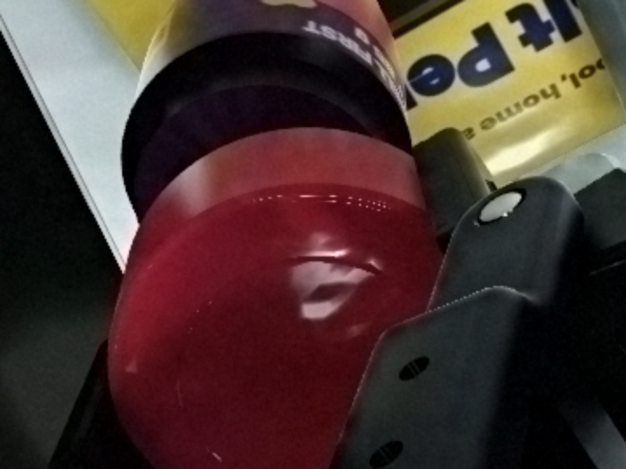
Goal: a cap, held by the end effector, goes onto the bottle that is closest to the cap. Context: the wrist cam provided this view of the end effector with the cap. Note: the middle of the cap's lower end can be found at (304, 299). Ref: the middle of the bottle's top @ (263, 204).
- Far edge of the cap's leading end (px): (296, 449)
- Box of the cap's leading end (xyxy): [124, 127, 487, 448]
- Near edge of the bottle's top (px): (267, 83)
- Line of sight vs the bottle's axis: 31°
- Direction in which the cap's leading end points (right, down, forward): [0.02, -0.42, 0.91]
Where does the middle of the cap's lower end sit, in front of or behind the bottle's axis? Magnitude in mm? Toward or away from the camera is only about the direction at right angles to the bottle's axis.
In front, 3 mm
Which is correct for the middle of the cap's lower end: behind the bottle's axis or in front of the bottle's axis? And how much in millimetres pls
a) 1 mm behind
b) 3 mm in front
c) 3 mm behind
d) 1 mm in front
b
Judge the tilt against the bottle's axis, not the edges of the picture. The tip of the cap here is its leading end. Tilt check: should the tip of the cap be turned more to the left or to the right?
right
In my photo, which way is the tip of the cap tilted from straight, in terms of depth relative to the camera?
Away from the camera
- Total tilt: 9°
